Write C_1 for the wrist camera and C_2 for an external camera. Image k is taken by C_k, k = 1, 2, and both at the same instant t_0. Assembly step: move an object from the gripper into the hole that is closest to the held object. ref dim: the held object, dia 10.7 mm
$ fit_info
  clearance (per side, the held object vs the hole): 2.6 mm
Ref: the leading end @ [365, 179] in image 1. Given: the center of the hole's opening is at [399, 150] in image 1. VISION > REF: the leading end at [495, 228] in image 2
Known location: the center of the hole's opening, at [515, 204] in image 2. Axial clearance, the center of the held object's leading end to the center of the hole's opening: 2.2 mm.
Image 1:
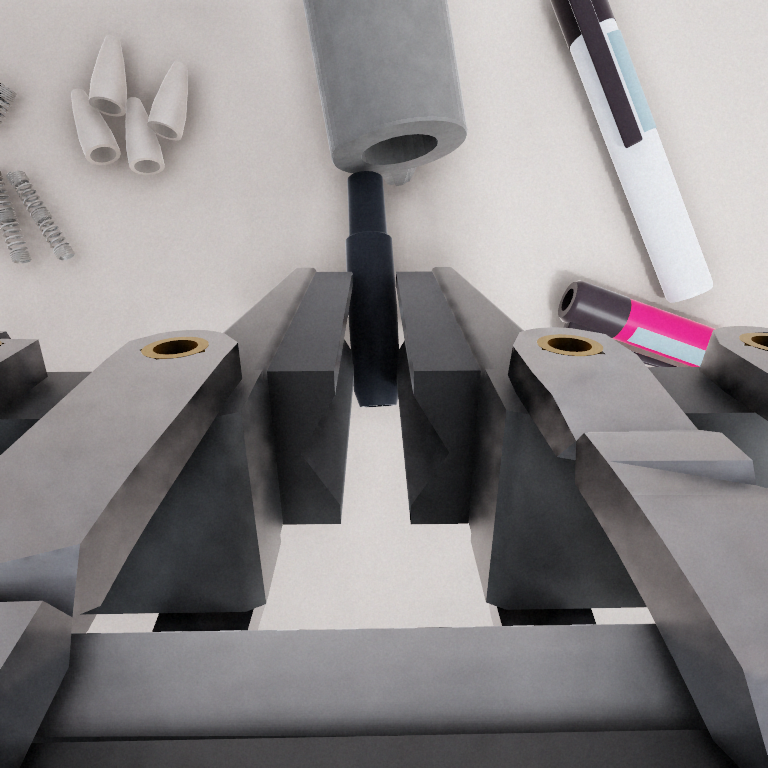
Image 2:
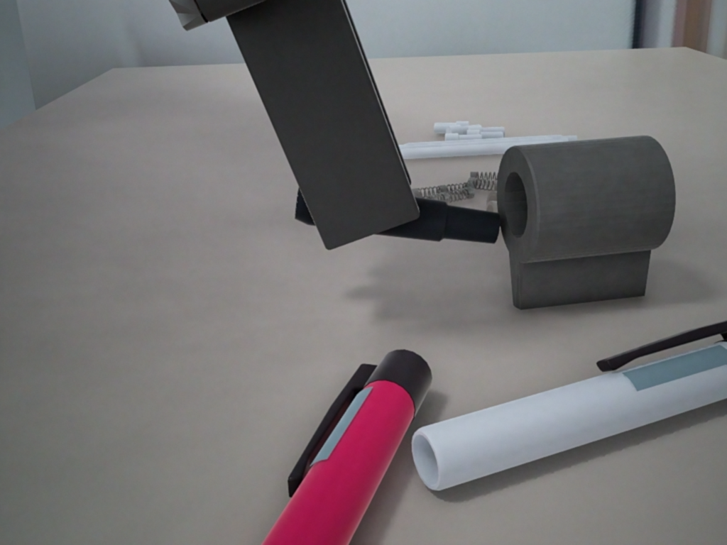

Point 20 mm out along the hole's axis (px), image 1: [415, 248]
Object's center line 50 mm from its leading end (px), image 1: [378, 403]
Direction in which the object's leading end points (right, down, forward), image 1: [-0.06, -0.99, 0.09]
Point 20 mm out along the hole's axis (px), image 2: [435, 212]
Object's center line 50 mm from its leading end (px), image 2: [298, 202]
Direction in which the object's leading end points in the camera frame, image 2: [0.99, 0.12, 0.11]
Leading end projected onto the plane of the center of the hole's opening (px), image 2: [503, 227]
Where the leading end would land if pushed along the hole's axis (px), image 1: [363, 169]

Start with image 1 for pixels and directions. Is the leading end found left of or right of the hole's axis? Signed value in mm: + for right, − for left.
-8.3

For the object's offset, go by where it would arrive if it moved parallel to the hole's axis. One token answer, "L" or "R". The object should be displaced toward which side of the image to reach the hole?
R

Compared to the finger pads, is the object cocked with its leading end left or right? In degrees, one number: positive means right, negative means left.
-3

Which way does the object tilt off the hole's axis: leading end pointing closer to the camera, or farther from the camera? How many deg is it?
Farther, 11°

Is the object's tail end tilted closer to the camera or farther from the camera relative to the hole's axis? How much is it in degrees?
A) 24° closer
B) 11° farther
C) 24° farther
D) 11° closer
D

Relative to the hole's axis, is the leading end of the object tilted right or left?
Right

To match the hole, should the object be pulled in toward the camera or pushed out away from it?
Pulled in

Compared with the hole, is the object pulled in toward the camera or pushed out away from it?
Pushed out

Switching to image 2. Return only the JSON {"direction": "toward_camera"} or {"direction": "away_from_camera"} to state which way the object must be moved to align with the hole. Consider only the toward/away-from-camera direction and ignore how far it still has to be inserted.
{"direction": "toward_camera"}

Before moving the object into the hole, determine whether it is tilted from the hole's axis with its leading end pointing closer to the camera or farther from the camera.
Closer

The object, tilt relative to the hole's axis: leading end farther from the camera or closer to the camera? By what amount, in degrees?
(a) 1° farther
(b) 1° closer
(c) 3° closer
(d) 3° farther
c
